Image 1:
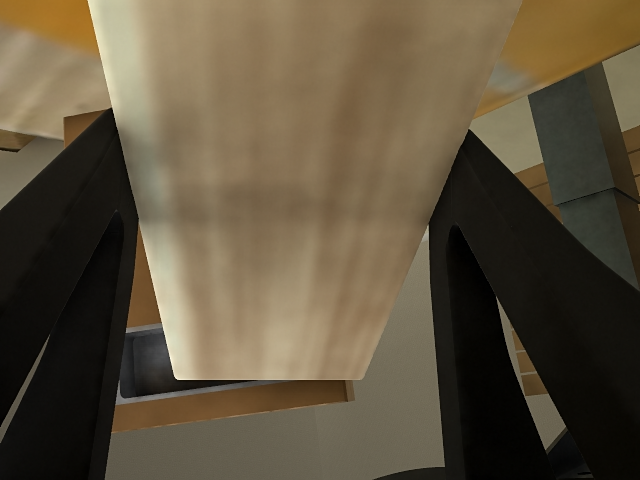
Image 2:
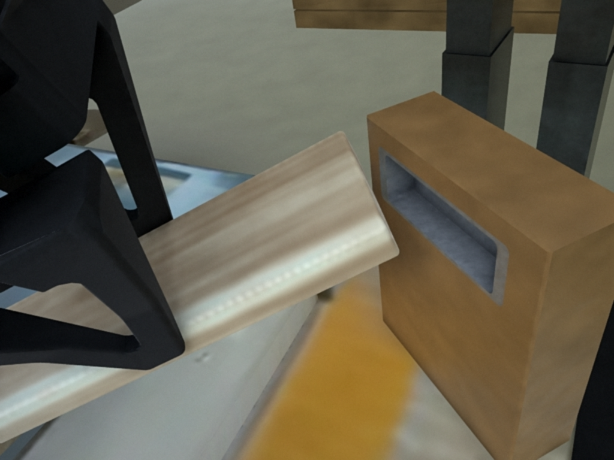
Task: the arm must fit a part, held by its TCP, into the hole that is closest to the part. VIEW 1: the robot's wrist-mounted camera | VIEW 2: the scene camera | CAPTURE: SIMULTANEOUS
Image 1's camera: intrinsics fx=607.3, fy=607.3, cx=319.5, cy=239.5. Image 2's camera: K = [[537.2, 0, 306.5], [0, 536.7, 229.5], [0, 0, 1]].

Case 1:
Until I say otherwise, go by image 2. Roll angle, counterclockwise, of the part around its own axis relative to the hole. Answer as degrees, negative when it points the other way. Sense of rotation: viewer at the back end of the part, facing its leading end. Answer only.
-5

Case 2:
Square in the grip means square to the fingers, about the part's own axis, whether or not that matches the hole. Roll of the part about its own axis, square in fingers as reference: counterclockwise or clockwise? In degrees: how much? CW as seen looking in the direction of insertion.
1° counterclockwise

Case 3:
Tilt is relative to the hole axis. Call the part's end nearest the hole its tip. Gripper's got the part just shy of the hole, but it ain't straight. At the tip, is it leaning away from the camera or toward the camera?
Toward

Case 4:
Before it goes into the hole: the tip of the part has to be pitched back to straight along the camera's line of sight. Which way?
Away from the lens

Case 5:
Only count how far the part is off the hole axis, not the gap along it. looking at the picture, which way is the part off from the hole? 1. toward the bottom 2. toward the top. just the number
2

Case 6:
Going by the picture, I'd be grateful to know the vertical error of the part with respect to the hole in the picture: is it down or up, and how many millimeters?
Up, 15.9 mm

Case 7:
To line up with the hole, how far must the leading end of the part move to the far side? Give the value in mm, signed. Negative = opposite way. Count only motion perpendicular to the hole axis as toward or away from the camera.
-12.2

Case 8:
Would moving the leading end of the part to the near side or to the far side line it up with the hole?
Near side

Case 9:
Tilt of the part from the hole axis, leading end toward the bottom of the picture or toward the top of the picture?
Up

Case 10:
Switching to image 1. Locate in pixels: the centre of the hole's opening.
(207, 353)

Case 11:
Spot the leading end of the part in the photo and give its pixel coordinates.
(270, 356)

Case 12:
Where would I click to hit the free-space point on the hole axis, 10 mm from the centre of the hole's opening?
(196, 351)

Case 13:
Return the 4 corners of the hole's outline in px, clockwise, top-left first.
(117, 334), (295, 307), (303, 374), (120, 399)

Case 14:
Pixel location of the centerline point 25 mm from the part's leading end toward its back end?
(275, 310)

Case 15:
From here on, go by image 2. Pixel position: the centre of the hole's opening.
(433, 218)

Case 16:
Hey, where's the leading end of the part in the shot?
(369, 187)

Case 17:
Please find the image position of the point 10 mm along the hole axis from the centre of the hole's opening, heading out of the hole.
(404, 231)

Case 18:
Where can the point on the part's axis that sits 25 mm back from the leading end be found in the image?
(298, 223)

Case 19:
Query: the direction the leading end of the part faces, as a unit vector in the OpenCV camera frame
[0.88, -0.44, -0.18]

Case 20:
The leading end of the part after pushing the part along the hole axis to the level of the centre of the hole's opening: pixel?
(396, 176)

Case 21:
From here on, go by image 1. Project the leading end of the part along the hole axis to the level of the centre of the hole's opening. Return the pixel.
(278, 358)

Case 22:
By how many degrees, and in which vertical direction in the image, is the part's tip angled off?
21° down

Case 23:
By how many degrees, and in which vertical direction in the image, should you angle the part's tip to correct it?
21° up
